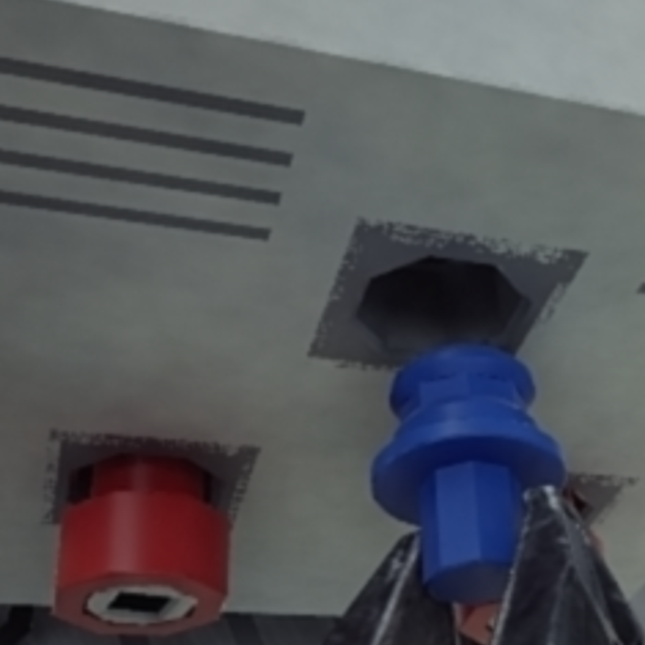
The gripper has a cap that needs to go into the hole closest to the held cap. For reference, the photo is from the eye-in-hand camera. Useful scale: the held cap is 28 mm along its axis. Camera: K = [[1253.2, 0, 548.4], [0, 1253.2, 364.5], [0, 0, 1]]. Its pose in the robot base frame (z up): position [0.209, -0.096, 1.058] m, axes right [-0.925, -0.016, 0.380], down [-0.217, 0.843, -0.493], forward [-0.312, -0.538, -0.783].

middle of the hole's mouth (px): (438, 311)
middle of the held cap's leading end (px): (461, 377)
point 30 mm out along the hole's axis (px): (457, 537)
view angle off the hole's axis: 53.9°
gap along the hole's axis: 3.9 mm
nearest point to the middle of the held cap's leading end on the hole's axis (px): (440, 338)
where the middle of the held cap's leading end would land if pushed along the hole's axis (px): (459, 351)
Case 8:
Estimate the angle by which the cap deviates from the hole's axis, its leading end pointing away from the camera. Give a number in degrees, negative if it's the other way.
+1.1
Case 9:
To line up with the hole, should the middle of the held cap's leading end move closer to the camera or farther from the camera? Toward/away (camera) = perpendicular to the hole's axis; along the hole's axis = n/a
closer
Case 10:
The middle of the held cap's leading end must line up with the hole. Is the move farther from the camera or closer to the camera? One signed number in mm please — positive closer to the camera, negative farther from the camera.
+8.9
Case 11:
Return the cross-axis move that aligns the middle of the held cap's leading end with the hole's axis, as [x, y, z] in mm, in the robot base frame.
[5.1, 0.1, 7.5]
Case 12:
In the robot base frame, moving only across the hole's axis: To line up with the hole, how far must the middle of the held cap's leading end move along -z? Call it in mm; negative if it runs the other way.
-7.5
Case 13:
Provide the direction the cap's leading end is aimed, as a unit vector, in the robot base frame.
[0.10, -0.99, -0.08]
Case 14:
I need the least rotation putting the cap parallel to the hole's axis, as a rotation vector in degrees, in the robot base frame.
[-1, 0, 1]
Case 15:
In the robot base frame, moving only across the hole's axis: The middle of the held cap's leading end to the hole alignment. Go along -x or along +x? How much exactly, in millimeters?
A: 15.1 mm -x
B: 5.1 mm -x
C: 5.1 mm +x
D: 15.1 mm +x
C
